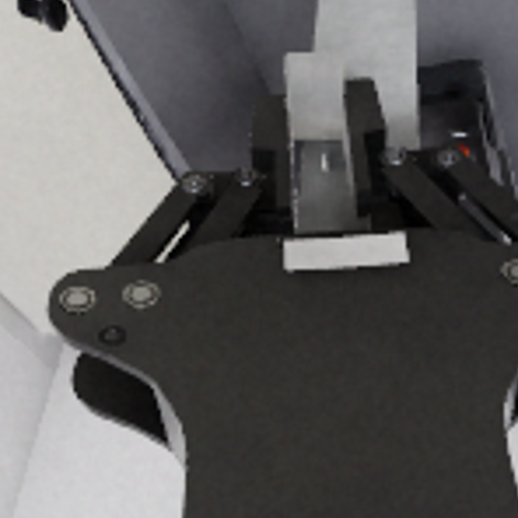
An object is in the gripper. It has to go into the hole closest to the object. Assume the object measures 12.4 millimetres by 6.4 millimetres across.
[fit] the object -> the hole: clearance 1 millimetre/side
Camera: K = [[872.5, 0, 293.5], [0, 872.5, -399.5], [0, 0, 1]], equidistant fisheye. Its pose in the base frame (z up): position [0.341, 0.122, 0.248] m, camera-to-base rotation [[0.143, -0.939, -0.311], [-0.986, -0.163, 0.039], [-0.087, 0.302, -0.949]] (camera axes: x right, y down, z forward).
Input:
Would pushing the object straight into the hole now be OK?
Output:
Not yet. Shift the object 8.6 mm right and 1.6 mm closer to the camera. Then push it straight in.
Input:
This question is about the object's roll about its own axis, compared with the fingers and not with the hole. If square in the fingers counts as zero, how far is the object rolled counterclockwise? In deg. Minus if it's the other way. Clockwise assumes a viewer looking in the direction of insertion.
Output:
-5
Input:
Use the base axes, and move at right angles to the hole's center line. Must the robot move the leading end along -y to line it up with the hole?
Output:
yes
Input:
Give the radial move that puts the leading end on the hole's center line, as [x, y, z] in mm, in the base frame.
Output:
[1.6, -8.5, 1.0]
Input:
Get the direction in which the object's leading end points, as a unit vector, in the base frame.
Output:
[-0.98, -0.19, 0.00]
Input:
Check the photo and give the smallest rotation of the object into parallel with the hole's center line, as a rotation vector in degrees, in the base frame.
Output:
[0, 0, 0]
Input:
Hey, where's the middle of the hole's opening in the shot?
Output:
(354, 156)
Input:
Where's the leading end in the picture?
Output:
(317, 148)
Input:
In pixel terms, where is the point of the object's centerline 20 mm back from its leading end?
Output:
(315, 96)
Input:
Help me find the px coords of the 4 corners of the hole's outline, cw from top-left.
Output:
(325, 142), (385, 143), (385, 170), (322, 169)
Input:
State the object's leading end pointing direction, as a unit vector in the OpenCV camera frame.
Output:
[0.04, 0.95, 0.30]
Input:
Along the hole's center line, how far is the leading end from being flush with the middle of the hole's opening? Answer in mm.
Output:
1.8 mm
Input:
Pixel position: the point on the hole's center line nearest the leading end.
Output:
(354, 152)
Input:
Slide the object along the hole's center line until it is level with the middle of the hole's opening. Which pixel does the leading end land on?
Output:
(318, 152)
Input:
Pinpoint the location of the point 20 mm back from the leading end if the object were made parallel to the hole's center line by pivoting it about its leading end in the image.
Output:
(315, 96)
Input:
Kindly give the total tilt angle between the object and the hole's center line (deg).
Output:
0
